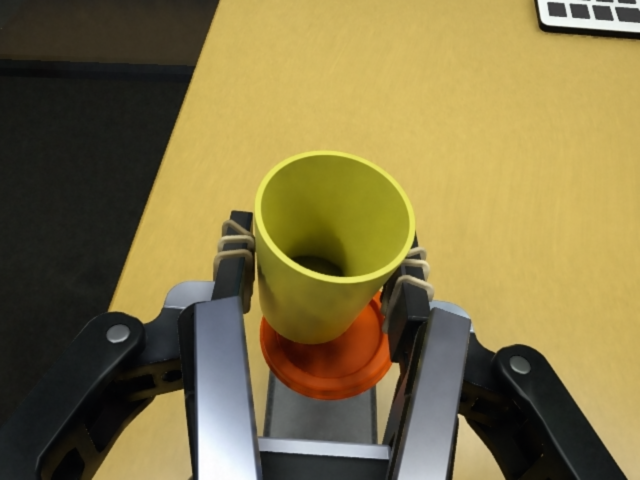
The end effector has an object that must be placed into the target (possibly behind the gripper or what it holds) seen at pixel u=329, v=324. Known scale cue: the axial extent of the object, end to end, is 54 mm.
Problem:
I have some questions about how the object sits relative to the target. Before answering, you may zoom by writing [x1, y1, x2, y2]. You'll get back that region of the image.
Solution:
[160, 170, 460, 470]
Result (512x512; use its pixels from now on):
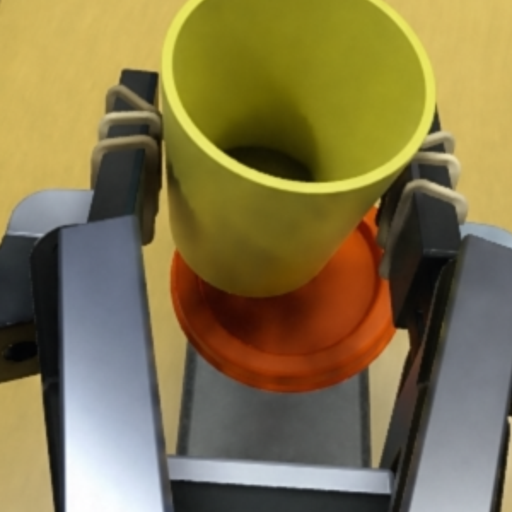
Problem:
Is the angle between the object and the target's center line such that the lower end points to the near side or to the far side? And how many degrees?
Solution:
far side, 3°
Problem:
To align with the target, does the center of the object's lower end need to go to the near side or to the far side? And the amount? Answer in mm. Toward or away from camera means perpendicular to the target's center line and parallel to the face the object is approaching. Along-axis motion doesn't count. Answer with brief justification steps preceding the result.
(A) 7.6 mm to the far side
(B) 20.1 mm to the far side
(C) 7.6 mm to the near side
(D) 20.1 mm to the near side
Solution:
Lower end at [253, 218], target at [289, 264]
Gap along the axis ≈ 6.8 mm
Pushed straight in, it lands at [254, 233]
Its miss has a component of 31.2 px to the far side
Scale that way ≈ 4.13 px/mm
Offset = 31.2 / 4.13 = 7.6 mm
Final answer: C
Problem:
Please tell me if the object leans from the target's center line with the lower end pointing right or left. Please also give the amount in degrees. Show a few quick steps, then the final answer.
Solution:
Lower end at [253, 218]
50 mm back along its center line: [297, 82]
If it were straight, that would be at [246, 70]
The difference has a component of 50.5 px right
At about 6.04 px/mm, that's 50.5 / 6.04 = 8.4 mm
Its back end leans asin(8.4 / 50) = 10° that way, so its lower end points left
Final answer: left, 10°
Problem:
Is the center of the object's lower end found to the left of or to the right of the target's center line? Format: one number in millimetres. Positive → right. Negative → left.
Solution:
-7.6
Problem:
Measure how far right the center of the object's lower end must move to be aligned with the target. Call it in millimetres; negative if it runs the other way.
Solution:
7.6
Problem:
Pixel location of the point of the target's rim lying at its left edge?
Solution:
[197, 265]
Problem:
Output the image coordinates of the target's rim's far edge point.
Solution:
[287, 185]
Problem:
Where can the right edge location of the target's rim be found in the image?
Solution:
[381, 263]
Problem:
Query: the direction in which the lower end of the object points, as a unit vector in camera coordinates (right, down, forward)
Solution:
[-0.16, 0.55, 0.82]
